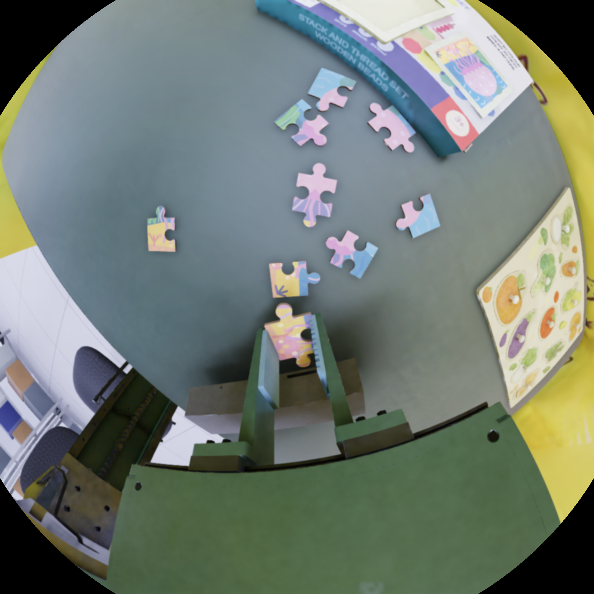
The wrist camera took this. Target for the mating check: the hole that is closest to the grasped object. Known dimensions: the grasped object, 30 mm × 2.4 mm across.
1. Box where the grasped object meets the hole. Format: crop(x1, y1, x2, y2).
crop(230, 280, 380, 430)
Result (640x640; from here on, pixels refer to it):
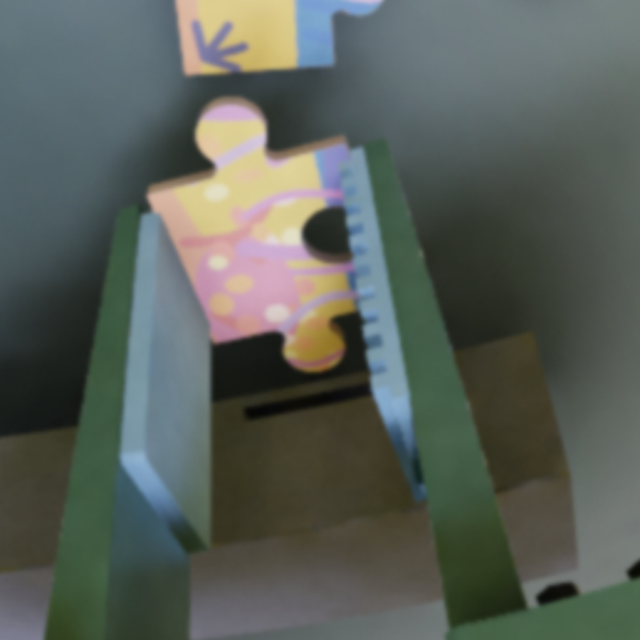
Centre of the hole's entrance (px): [321, 399]
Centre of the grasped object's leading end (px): [322, 366]
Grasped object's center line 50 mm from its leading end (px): [223, 110]
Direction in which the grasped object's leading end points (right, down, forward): [0.29, 0.86, 0.43]
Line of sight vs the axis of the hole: 34°
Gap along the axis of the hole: 23.4 mm
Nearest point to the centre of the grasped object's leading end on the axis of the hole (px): [288, 330]
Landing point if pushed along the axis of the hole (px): [352, 433]
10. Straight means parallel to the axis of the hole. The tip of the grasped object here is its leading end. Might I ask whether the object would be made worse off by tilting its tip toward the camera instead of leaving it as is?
Yes
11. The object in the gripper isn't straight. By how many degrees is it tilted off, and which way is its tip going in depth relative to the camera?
13°, tip toward the camera
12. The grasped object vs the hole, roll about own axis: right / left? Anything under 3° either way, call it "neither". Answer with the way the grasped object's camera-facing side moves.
neither
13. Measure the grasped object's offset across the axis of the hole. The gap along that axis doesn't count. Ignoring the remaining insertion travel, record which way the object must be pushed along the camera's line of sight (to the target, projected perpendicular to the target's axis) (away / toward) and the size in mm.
Away, 9.8 mm
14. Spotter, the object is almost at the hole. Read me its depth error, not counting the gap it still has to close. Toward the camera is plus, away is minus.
+9.8 mm
